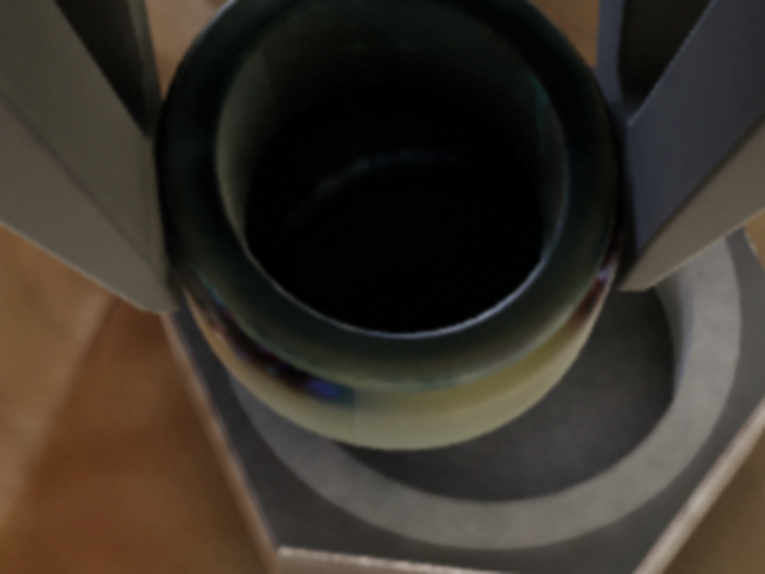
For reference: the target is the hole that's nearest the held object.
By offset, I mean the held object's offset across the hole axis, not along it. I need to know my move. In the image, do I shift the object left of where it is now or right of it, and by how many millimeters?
Right of it, 7.7 mm
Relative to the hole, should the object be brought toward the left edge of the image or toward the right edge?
It should be brought toward the right edge.
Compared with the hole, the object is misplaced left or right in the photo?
Left
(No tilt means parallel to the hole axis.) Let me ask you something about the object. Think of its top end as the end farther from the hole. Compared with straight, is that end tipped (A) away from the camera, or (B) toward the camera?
B
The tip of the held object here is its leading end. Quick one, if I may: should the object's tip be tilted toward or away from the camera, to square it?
Toward
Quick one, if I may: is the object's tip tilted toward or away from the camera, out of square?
Away
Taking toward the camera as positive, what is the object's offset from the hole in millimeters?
-0.7 mm
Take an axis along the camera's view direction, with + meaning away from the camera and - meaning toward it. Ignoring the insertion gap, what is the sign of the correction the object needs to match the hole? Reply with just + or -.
-
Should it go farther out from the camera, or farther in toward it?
Farther in toward the camera, 0.7 mm.
